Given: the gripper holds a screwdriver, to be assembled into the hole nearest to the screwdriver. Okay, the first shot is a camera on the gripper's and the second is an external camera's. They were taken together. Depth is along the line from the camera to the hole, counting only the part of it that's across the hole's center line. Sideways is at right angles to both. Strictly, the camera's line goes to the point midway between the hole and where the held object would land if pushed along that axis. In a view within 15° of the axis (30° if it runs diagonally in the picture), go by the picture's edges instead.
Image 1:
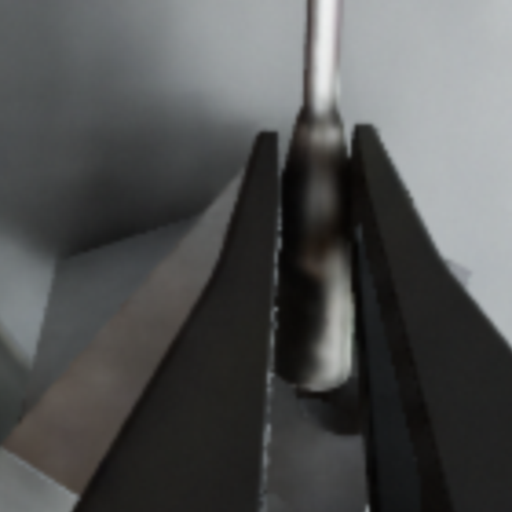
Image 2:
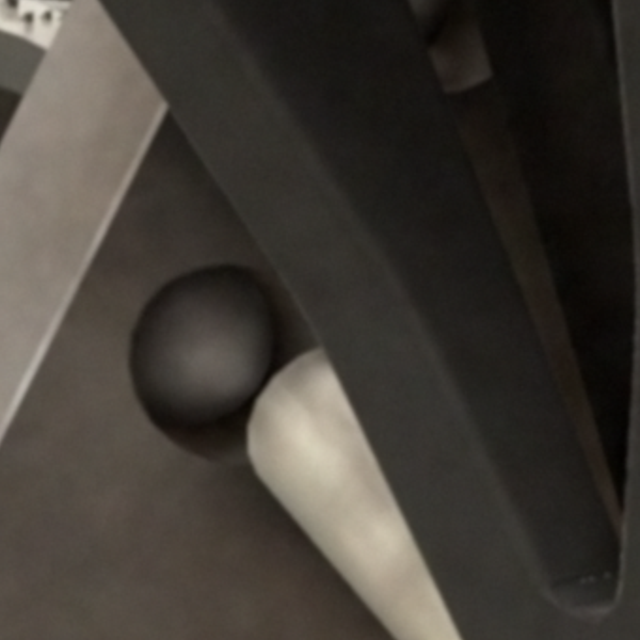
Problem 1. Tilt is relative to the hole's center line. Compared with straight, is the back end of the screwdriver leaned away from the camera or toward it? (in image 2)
Away from the camera

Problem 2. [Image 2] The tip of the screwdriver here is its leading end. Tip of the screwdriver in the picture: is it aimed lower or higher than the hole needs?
higher

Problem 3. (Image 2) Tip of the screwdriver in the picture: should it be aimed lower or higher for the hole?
lower

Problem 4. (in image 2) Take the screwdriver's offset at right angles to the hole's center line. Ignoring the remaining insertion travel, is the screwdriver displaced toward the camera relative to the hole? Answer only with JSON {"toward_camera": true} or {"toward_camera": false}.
{"toward_camera": false}

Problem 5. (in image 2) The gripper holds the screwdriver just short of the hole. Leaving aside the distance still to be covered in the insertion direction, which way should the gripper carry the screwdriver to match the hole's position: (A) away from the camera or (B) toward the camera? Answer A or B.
B

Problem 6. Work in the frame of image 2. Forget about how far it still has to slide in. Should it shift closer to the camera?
Yes
